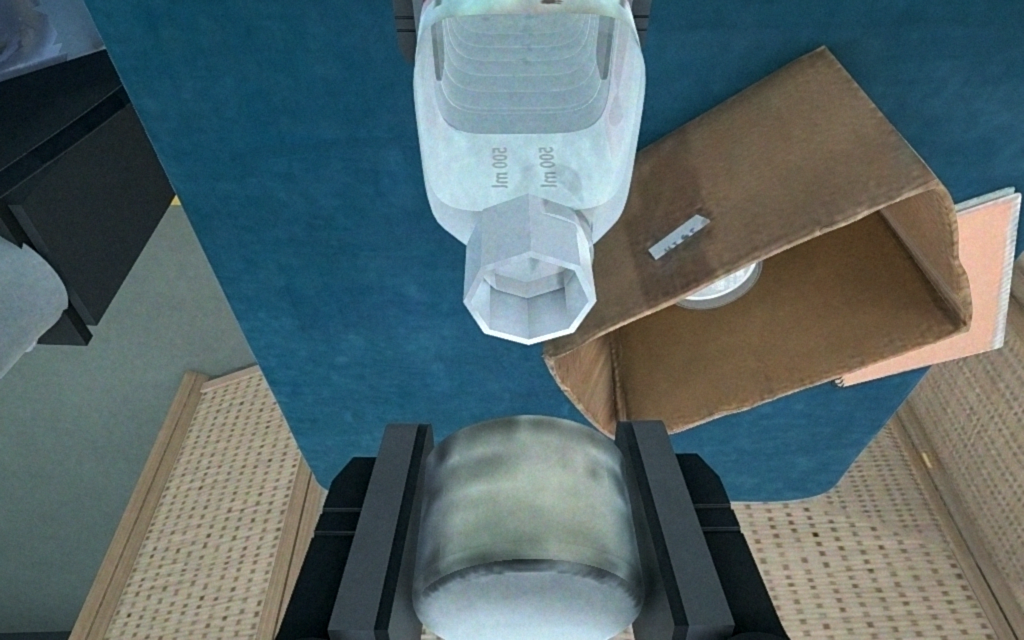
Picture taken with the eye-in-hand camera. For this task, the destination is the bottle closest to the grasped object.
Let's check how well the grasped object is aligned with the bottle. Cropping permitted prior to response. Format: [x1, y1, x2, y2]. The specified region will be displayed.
[290, 120, 810, 640]
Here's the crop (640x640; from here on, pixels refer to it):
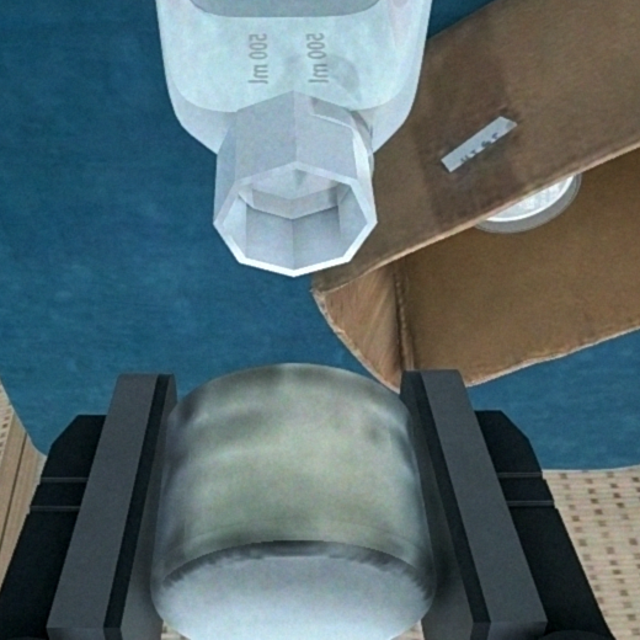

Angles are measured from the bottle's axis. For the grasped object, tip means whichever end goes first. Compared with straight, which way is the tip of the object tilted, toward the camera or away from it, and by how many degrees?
Away from the camera, 4.7°

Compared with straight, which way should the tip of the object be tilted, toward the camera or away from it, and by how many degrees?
Toward the camera, 4.7°

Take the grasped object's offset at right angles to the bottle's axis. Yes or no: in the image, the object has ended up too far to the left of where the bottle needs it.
Yes

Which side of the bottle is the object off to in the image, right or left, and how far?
Left, 2 mm

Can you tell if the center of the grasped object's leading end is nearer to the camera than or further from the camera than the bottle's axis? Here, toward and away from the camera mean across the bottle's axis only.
Further

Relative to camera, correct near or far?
Near
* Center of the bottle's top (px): [295, 223]
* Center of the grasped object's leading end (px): [288, 440]
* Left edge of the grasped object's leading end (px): [164, 444]
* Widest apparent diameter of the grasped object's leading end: 251 px
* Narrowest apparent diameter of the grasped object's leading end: 142 px
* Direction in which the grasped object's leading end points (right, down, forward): [-0.01, -0.68, 0.74]
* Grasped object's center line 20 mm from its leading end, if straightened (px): [293, 604]
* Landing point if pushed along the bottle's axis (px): [282, 230]
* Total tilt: 4.7°
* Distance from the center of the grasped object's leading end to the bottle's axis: 3 mm
